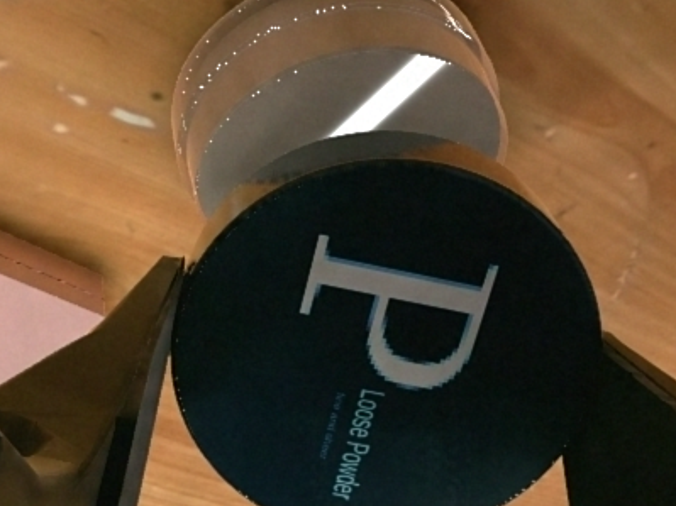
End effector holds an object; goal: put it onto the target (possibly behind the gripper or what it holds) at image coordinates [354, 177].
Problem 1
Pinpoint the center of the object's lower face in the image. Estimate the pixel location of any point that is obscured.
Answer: [378, 319]

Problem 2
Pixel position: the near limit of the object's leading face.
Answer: [325, 137]

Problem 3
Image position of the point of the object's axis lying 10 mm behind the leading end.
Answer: [384, 351]

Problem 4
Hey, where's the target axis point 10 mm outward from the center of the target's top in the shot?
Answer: [368, 218]

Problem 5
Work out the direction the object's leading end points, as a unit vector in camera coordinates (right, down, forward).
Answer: [-0.01, -0.32, 0.95]

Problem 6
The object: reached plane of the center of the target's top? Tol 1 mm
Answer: no

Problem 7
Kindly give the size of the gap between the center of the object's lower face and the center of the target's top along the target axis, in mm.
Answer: 27.9

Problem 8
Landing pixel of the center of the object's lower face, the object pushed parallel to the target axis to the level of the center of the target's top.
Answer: [339, 195]

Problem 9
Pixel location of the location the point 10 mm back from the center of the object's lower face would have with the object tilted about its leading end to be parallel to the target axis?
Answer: [395, 371]

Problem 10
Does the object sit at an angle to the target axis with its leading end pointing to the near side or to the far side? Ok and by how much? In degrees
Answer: 27.3 deg to the far side

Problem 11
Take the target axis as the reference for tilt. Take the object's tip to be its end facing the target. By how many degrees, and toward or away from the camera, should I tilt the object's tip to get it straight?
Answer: 27.3 degrees, toward the camera.

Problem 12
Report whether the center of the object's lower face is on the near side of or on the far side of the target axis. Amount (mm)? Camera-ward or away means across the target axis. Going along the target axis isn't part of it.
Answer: 3.3 mm to the far side

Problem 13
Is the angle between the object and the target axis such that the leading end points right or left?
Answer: right

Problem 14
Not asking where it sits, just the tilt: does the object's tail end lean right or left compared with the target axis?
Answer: left

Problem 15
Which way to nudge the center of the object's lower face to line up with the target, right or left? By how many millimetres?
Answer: 3.4 mm right
